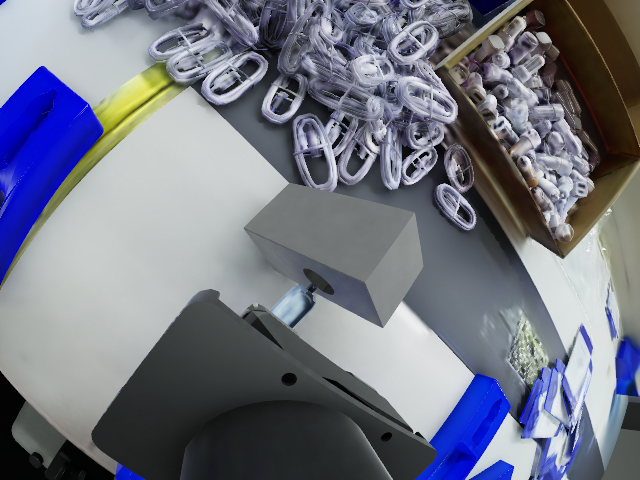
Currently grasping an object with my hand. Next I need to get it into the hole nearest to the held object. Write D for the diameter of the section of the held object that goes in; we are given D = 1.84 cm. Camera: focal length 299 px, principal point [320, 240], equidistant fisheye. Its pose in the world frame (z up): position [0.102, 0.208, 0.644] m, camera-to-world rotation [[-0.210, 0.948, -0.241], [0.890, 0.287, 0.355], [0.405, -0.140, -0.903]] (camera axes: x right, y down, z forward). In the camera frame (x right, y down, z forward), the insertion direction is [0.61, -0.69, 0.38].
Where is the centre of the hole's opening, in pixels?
[318, 281]
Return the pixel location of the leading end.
[315, 284]
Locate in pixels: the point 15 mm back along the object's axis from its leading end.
[298, 302]
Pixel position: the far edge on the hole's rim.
[315, 285]
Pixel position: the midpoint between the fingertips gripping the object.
[258, 346]
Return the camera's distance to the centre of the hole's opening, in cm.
18.3 cm
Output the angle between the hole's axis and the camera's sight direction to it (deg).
74
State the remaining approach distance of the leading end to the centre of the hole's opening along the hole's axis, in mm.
1.9 mm
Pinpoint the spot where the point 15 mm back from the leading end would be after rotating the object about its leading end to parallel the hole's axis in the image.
[300, 302]
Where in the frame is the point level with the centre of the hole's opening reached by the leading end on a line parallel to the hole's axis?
[317, 282]
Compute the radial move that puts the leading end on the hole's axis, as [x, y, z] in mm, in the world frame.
[-0.1, -0.2, 1.9]
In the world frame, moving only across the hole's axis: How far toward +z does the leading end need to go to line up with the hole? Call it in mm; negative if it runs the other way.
1.9
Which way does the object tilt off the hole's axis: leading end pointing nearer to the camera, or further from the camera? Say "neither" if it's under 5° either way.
nearer
